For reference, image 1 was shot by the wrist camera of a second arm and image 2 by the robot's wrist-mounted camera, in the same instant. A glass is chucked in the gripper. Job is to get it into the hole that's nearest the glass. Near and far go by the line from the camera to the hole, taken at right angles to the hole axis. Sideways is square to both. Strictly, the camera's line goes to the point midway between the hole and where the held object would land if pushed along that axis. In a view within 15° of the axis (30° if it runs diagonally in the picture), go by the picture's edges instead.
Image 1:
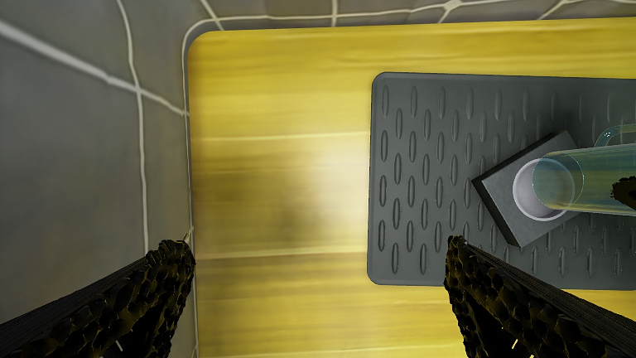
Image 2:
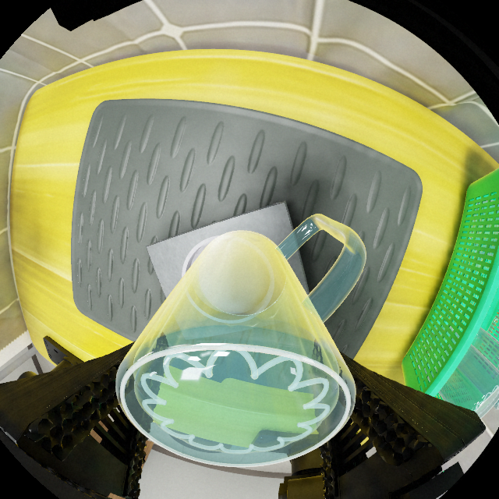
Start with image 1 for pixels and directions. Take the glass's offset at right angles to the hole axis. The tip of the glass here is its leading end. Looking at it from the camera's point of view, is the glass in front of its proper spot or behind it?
behind

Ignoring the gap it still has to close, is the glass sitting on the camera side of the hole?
No

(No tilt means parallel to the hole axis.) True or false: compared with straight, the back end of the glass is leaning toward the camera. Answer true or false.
false

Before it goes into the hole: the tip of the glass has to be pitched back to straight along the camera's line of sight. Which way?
Away from the lens

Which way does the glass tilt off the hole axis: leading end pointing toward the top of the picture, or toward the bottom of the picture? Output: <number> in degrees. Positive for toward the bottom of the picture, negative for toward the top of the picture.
1.1
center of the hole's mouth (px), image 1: [543, 189]
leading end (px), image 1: [557, 180]
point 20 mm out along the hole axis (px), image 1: [557, 190]
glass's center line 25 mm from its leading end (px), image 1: [577, 180]
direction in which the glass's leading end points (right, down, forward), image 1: [-0.11, 0.01, 0.99]
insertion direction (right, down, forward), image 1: [-0.01, 0.00, 1.00]
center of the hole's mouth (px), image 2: [226, 282]
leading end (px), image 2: [242, 276]
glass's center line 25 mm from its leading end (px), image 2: [241, 288]
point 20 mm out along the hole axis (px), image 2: [221, 291]
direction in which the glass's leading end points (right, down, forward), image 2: [-0.01, -0.22, 0.98]
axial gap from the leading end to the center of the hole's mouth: 7.4 mm
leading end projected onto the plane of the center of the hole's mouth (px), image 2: [243, 273]
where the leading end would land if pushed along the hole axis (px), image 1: [553, 180]

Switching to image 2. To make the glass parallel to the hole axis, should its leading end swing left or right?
right

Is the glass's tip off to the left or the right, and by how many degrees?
The left, 5.4°
